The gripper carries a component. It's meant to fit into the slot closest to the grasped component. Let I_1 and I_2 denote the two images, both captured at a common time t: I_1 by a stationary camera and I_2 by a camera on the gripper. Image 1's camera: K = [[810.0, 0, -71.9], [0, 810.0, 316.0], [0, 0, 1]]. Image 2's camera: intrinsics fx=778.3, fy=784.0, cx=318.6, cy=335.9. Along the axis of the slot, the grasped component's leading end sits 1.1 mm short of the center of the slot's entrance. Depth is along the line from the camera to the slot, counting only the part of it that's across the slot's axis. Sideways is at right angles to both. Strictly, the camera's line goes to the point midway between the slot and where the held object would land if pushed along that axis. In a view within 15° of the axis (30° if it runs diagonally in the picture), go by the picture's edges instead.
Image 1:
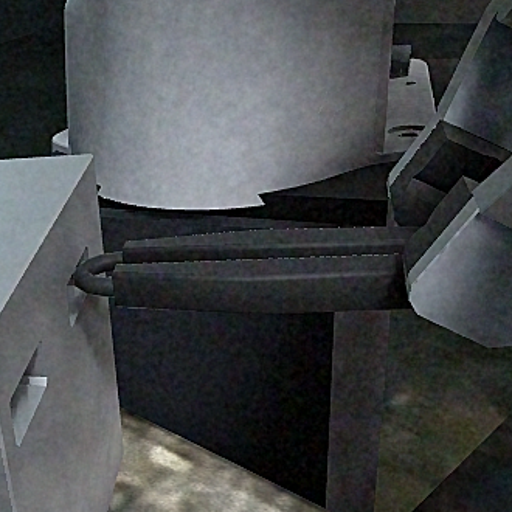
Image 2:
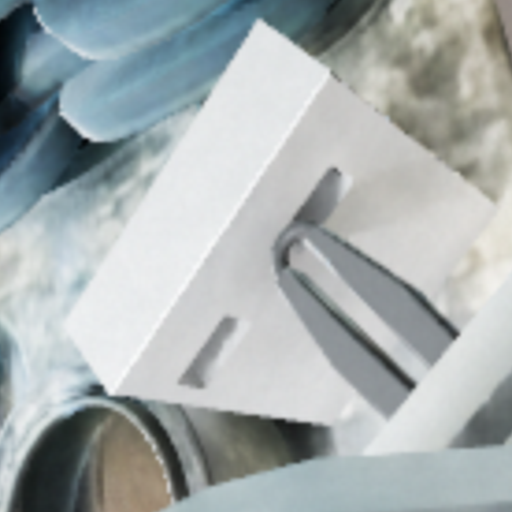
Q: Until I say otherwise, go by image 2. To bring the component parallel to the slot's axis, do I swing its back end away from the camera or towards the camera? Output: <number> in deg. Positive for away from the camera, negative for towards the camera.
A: +1.3

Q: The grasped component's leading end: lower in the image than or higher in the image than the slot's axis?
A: lower

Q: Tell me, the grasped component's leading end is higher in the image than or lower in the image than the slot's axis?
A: lower

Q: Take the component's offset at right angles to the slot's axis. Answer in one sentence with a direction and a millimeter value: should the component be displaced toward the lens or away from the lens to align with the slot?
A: It should be displaced 5.1 mm away from the lens.
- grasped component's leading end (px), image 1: [73, 274]
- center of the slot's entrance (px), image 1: [79, 285]
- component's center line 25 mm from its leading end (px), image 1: [198, 271]
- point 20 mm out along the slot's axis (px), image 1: [172, 285]
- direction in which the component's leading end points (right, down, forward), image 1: [-0.91, 0.00, 0.42]
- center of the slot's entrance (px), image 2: [315, 211]
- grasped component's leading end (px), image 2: [280, 233]
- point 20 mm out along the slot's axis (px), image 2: [370, 261]
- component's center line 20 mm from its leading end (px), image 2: [333, 286]
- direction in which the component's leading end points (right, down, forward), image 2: [-0.57, -0.61, 0.56]
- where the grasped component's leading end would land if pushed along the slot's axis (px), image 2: [277, 231]
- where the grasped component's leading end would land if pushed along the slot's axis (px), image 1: [68, 274]

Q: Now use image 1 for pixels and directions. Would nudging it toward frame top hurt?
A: Yes

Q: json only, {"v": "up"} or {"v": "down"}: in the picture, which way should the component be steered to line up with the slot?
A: {"v": "down"}
